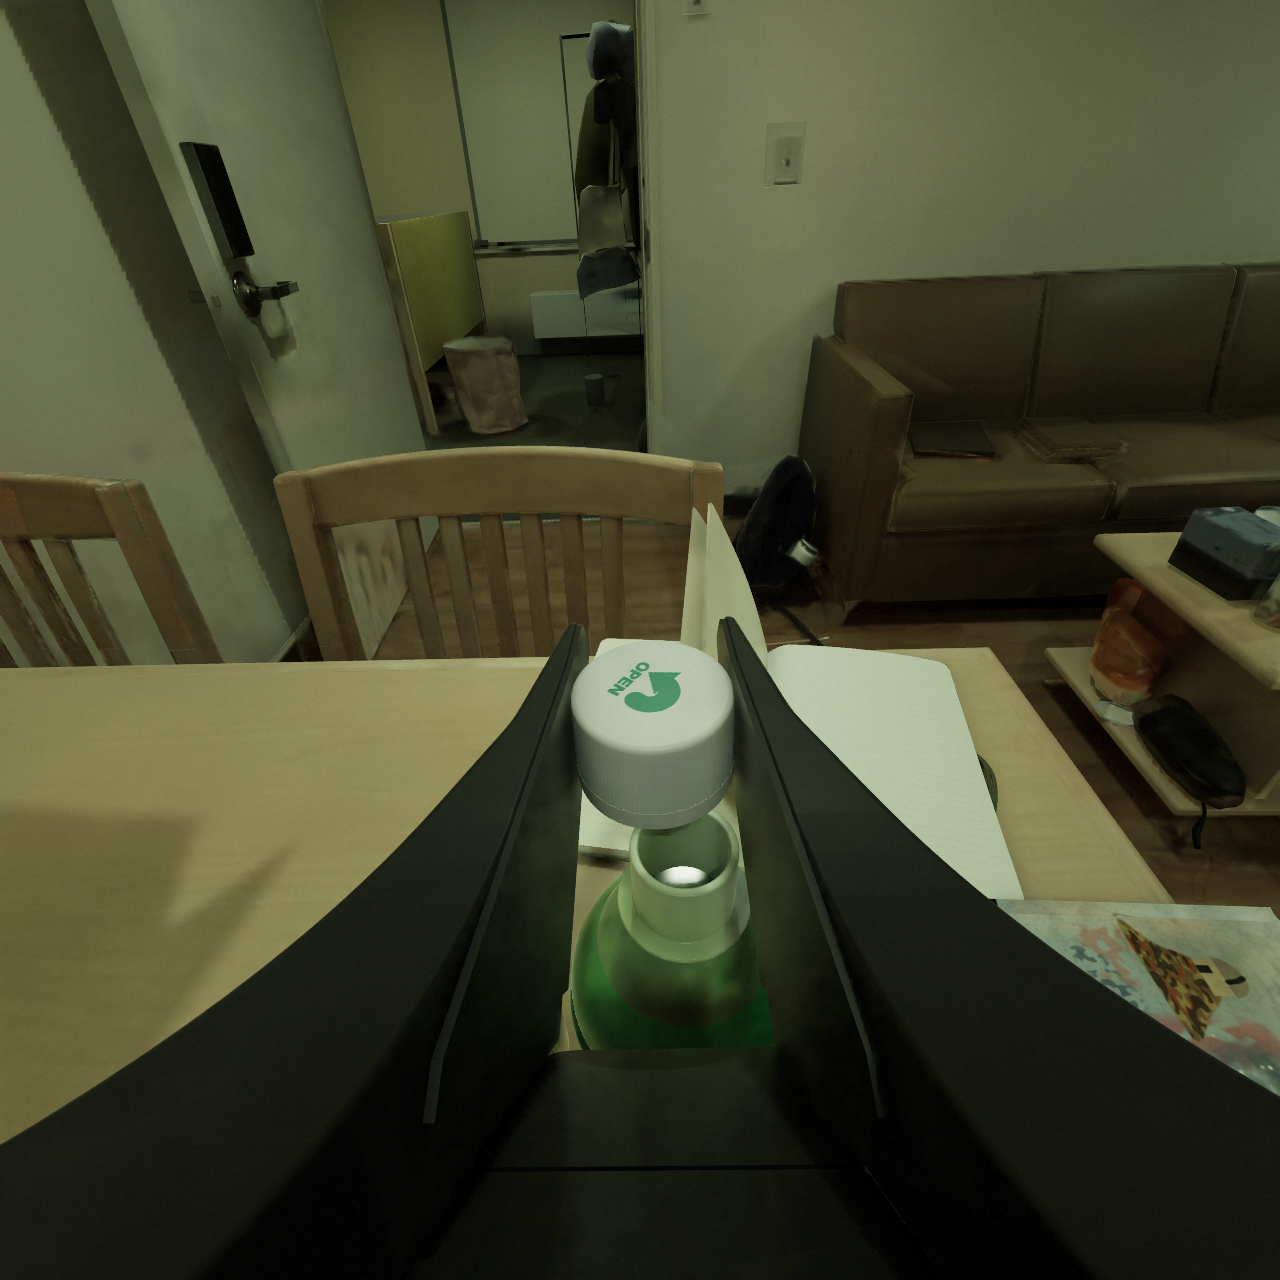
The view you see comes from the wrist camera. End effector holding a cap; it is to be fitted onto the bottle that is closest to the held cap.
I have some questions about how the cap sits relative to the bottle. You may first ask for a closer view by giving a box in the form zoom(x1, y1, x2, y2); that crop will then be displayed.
zoom(530, 650, 850, 970)
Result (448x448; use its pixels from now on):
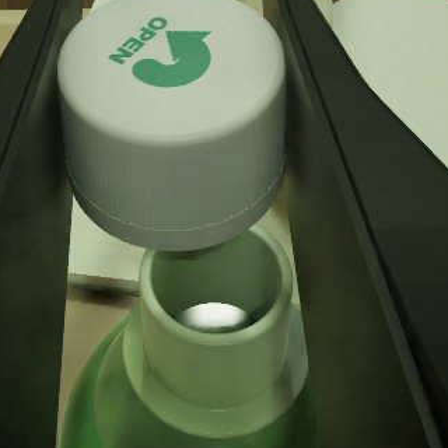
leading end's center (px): [176, 159]
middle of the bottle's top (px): [215, 273]
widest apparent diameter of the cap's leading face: 217 px
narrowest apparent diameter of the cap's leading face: 168 px
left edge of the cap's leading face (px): [68, 161]
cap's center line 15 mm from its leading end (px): [172, 84]
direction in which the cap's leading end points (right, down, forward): [0.05, 0.78, 0.62]
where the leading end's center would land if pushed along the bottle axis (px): [180, 278]
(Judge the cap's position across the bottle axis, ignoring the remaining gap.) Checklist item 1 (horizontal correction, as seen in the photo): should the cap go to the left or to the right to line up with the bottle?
Right
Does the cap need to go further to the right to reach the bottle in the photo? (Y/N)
Y
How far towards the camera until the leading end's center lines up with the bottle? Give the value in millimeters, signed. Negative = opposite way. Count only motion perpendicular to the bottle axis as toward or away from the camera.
-1.0
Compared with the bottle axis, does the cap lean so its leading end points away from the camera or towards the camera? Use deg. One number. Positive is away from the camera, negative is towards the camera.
2
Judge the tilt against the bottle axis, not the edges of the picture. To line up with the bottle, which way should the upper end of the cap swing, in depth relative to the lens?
Away from the lens
